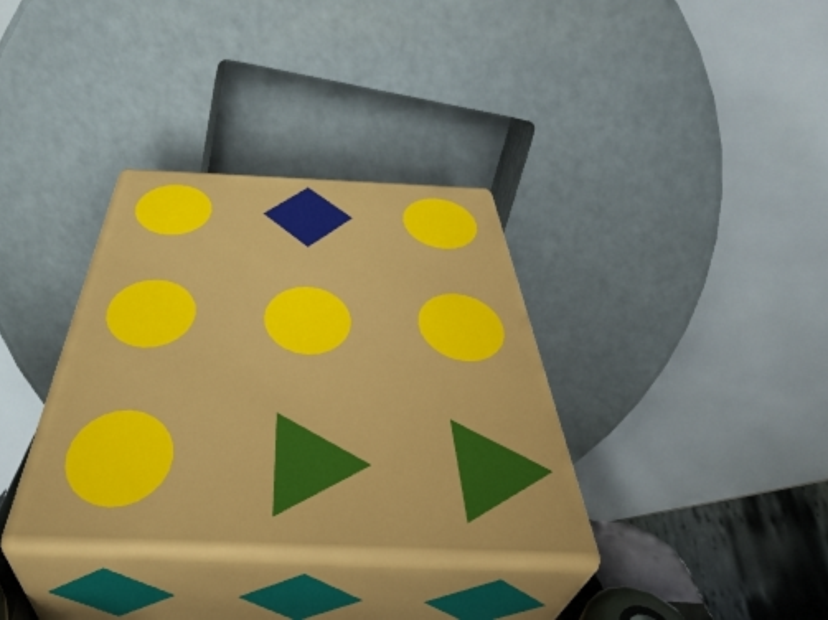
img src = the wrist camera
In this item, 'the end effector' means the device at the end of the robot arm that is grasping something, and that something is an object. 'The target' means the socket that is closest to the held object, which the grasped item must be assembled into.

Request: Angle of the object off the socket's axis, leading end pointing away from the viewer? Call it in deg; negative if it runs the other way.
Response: -24
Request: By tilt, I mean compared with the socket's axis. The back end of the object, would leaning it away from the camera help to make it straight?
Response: No
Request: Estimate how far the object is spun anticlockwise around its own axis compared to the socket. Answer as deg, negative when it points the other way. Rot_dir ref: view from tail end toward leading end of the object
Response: 8
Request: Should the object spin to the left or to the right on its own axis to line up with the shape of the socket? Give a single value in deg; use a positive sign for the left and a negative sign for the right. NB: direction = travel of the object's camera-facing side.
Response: -8
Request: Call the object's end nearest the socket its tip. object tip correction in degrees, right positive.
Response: -2
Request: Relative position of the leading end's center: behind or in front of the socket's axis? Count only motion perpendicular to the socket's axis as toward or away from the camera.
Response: behind
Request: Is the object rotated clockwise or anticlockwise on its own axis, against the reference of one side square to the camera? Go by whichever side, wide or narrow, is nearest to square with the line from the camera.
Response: clockwise
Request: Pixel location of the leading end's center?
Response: (297, 298)
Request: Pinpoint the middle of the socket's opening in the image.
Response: (345, 241)
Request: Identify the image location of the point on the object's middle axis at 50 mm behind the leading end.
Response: (292, 589)
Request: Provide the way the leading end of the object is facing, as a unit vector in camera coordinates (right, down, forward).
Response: [0.00, -0.68, 0.74]
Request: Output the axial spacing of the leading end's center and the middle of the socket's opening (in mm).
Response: 14.0 mm
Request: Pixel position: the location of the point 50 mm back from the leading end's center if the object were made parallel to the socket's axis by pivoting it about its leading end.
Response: (294, 478)
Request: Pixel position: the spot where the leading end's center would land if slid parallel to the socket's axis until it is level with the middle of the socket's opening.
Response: (297, 269)
